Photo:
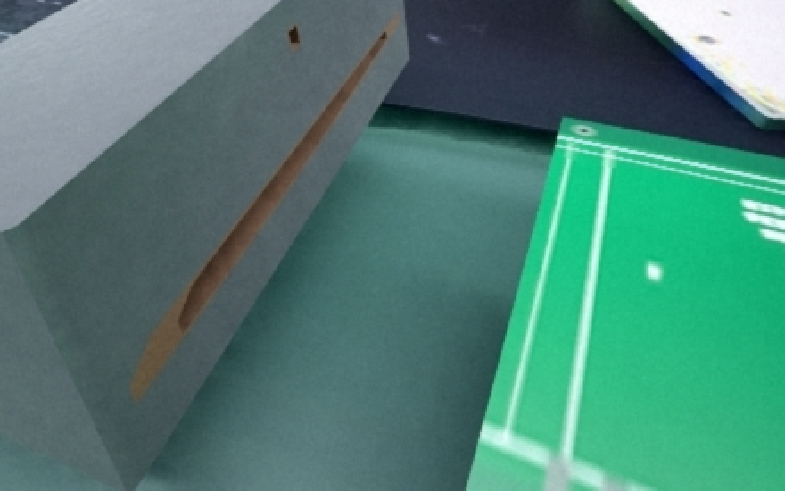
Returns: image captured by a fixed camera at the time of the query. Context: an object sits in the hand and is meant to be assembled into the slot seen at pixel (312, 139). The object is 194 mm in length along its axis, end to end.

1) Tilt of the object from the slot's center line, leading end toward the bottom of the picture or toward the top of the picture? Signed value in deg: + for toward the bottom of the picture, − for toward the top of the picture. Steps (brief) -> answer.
Leading end at (523, 268)
20 mm back along its center line: (704, 323)
If it were straight, that would be at (711, 297)
The difference has a component of 28.7 px toward the bottom of the picture
At about 8.58 px/mm, that's 28.7 / 8.58 = 3.3 mm
Its tail end leans asin(3.3 / 20) = 9° that way, so its leading end points toward the top of the picture
Final answer: -9
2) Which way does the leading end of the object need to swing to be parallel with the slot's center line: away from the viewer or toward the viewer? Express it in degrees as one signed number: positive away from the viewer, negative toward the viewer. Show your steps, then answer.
If it were straight, the object would be seen about 85° from end-on
It's seen about 90° from end-on
Its tail end leans 90 - 85 = 5° away from the viewer, so its leading end points toward the viewer
Final answer: 5
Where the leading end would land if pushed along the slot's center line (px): (307, 235)
